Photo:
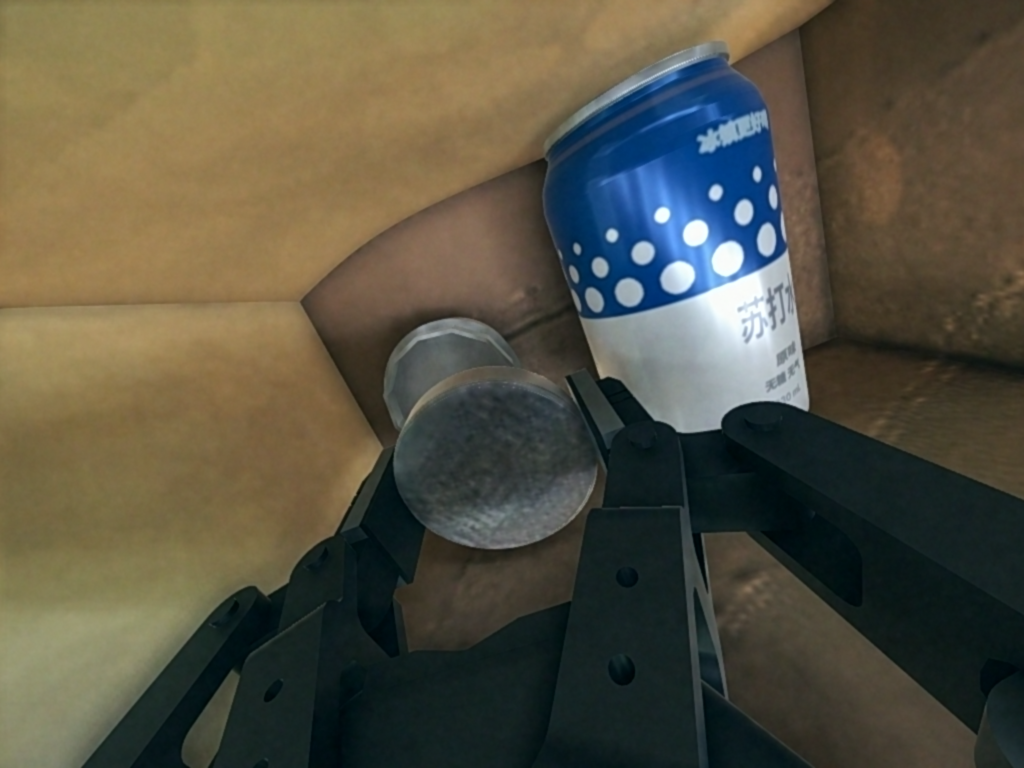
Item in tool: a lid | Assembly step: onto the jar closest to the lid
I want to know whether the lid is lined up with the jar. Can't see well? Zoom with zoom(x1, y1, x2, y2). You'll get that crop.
zoom(290, 210, 700, 620)
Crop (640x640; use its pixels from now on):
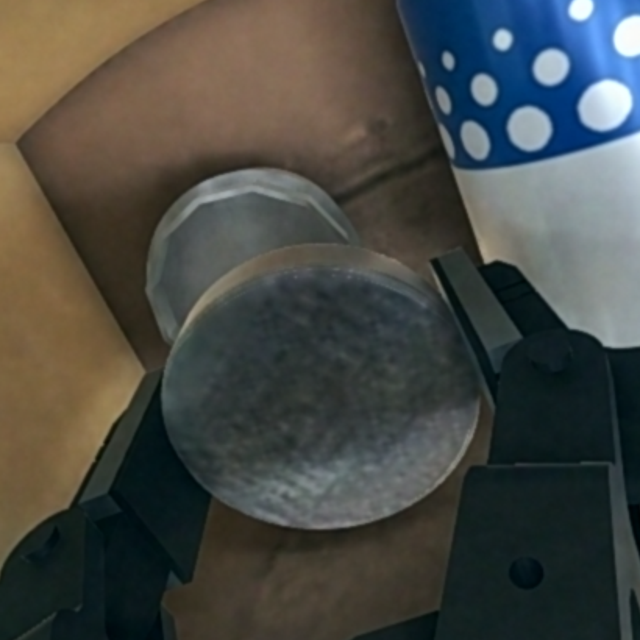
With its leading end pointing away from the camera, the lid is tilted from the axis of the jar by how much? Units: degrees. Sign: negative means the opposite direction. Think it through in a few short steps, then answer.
If it were straight, the lid would be seen about 29° from end-on
It's seen about 34° from end-on
Its back end leans 34 - 29 = 5° further from the camera, so its leading end points nearer to the camera
=> -5
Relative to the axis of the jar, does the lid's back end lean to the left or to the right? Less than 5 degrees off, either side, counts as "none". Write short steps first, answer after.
Leading end at (322, 377)
10 mm back along its center line: (322, 408)
If it were straight, that would be at (323, 404)
The difference has a component of 0.2 px to the left
At about 5.59 px/mm, that's 0.2 / 5.59 = 0.0 mm
Its back end leans asin(0.0 / 10) = 0° that way
=> none
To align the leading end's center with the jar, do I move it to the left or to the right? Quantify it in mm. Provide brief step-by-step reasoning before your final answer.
Leading end at (322, 377), jar at (254, 291)
Gap along the axis ≈ 26.7 mm
Pushed straight on, it lands at (321, 322)
Its miss has a component of 70.2 px to the right
Scale that way ≈ 4.21 px/mm
Offset = 70.2 / 4.21 = 16.7 mm
=> 16.7 mm left
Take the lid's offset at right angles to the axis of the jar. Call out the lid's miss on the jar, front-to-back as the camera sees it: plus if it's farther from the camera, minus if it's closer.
+5.8 mm
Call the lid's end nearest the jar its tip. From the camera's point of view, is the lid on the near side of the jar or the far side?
The far side.
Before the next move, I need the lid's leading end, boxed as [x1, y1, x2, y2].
[176, 241, 466, 487]
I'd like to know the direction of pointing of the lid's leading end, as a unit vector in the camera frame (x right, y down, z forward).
[-0.04, -0.39, 0.92]
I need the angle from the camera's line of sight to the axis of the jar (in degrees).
21
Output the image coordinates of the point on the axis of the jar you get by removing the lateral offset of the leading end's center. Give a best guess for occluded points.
(239, 340)
